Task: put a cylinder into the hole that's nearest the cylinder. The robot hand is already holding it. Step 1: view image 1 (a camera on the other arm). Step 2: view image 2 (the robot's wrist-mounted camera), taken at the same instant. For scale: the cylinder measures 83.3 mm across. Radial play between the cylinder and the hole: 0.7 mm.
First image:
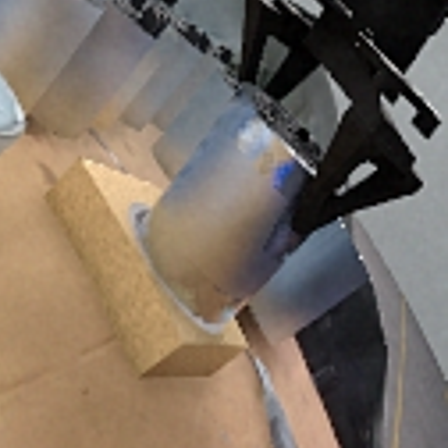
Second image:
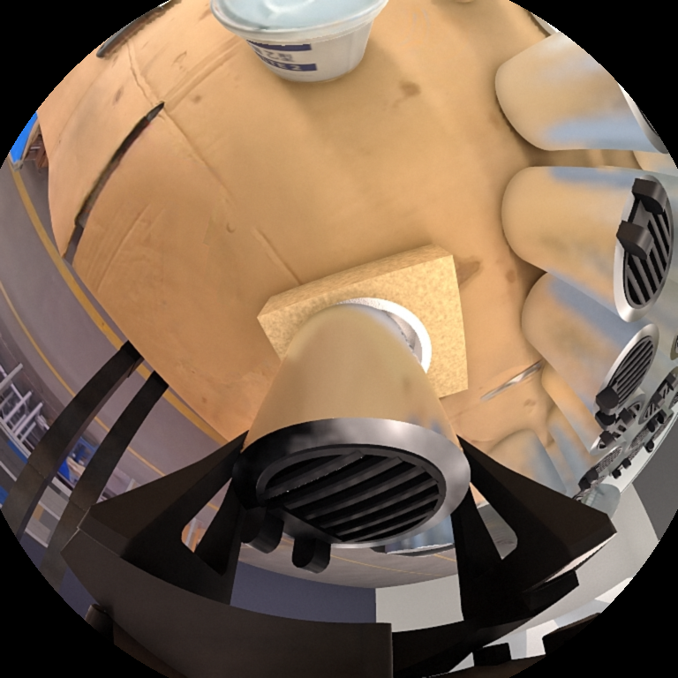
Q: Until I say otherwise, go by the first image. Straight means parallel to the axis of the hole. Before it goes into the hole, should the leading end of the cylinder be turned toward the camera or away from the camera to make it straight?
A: toward
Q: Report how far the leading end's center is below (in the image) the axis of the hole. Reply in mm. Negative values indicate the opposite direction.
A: 4.9
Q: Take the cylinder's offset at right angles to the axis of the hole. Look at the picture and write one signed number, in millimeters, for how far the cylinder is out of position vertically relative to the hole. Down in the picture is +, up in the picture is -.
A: +4.9 mm
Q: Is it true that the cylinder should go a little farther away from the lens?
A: Yes
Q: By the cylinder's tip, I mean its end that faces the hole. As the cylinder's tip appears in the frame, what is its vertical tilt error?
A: Tip tilted down
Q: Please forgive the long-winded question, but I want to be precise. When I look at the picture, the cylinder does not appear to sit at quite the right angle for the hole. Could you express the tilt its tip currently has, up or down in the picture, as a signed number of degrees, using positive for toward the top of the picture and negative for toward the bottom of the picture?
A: -5.4°
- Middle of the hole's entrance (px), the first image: [179, 265]
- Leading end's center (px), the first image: [187, 267]
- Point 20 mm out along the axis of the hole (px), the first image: [200, 245]
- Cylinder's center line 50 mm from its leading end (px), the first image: [237, 210]
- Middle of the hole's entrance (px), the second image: [364, 362]
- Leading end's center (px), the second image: [350, 362]
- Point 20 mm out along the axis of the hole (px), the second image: [365, 380]
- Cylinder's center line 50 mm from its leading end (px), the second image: [350, 407]
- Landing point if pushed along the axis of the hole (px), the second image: [349, 356]
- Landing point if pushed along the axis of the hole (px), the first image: [179, 274]
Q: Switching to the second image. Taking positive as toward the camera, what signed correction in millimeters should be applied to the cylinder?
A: -5.5 mm
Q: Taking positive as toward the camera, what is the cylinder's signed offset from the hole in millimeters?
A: +5.5 mm
